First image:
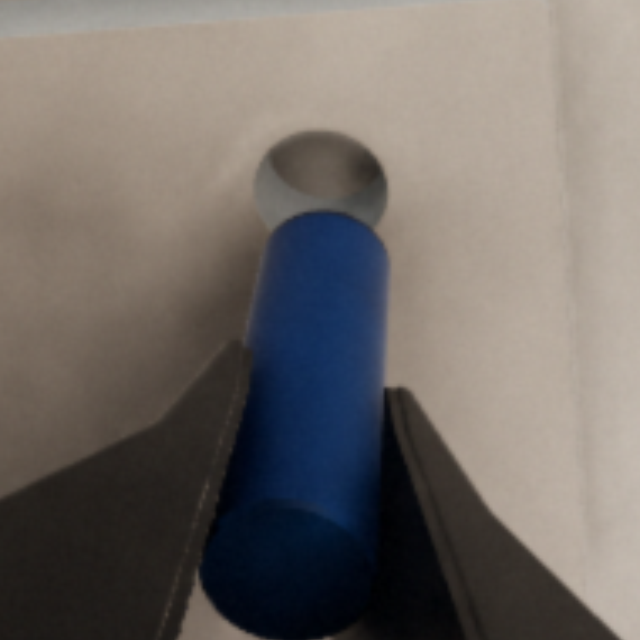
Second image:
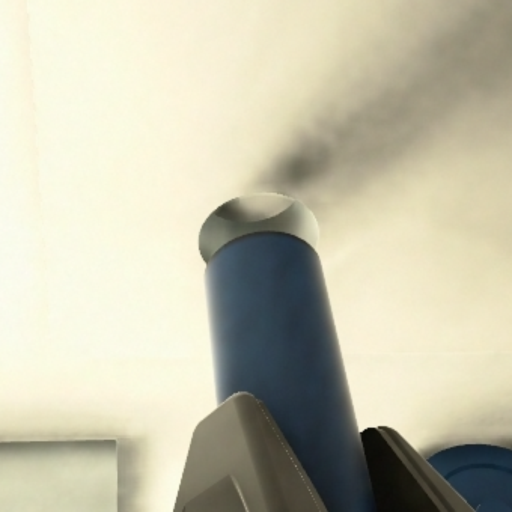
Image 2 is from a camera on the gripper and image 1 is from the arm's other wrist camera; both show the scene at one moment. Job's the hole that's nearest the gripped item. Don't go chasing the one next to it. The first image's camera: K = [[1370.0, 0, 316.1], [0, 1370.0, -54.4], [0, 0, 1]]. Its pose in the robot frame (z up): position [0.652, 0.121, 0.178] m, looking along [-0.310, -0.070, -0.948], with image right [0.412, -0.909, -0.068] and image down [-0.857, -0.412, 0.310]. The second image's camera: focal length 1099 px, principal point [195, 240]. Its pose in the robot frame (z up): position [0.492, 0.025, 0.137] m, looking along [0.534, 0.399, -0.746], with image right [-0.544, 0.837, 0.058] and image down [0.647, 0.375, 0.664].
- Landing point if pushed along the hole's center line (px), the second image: [254, 218]
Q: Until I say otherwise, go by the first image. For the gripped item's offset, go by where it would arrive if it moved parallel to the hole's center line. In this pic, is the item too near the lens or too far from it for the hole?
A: Too far
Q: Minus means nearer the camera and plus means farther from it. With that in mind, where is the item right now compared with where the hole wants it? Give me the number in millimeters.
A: +3.7 mm
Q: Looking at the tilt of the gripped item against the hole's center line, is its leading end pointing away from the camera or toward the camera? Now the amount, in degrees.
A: Toward, 1 degree
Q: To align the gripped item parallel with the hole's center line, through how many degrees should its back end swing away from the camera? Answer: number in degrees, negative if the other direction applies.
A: -1
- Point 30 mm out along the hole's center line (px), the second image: [283, 401]
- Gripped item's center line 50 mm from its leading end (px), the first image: [287, 574]
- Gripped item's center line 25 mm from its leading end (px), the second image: [286, 419]
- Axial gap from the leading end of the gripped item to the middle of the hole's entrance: 11.3 mm
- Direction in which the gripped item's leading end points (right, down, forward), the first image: [0.07, -0.32, 0.94]
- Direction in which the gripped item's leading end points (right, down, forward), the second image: [-0.06, -0.66, 0.75]
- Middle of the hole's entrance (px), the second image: [258, 240]
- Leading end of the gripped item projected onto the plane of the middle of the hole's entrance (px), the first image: [330, 219]
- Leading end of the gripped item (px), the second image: [262, 273]
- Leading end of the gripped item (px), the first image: [325, 265]
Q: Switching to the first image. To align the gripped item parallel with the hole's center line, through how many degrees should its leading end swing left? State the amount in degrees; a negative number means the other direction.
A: 0
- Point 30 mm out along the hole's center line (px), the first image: [302, 325]
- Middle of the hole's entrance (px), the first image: [320, 191]
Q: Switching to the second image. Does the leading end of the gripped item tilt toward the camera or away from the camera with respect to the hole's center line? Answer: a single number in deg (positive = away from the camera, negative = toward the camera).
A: 0
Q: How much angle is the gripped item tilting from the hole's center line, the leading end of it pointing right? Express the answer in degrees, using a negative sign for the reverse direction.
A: 0
